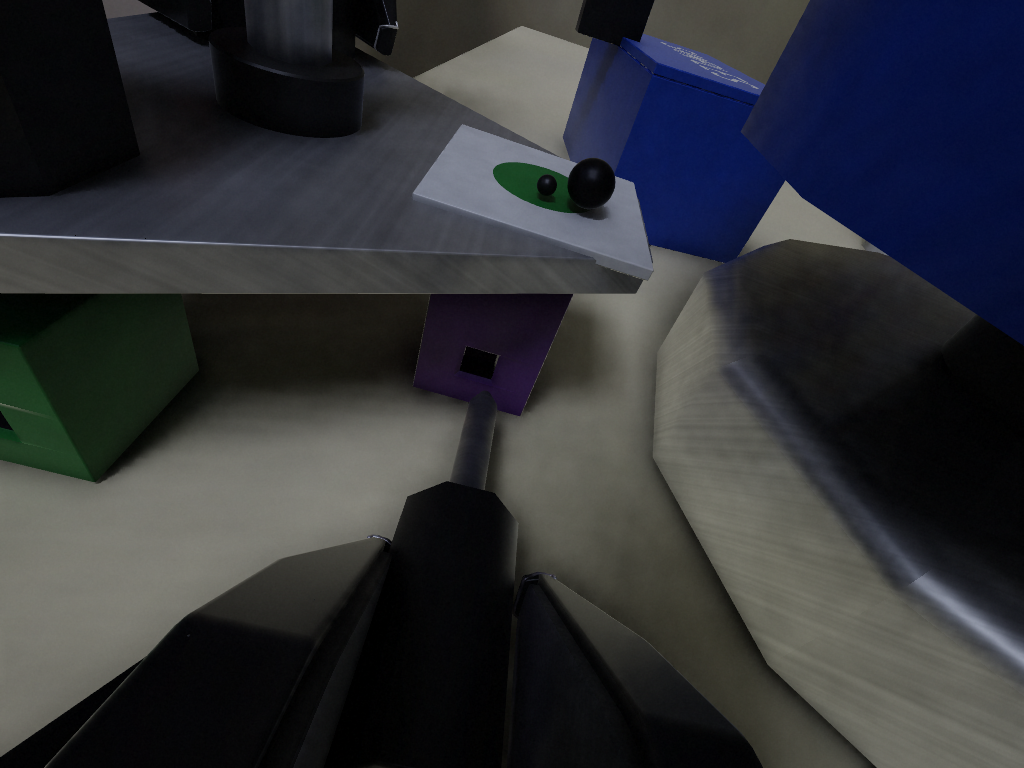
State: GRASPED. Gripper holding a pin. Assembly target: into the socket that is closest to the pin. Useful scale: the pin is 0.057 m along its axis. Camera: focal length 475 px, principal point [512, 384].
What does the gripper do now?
Swing the pin's rear end 10 deg away from the viewer, pivoting on its leading end. Shift the pin 2 mm to the left and 2 mm toward the viewer. Then slide it straight in.
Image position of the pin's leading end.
[485, 394]
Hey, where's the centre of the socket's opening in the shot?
[478, 365]
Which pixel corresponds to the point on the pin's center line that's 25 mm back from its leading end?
[464, 498]
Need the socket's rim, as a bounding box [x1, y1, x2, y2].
[459, 347, 498, 381]
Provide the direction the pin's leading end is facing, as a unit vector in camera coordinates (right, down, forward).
[0.07, -0.54, 0.84]
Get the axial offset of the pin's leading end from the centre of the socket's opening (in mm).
5
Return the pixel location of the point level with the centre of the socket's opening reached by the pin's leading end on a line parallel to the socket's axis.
[489, 375]
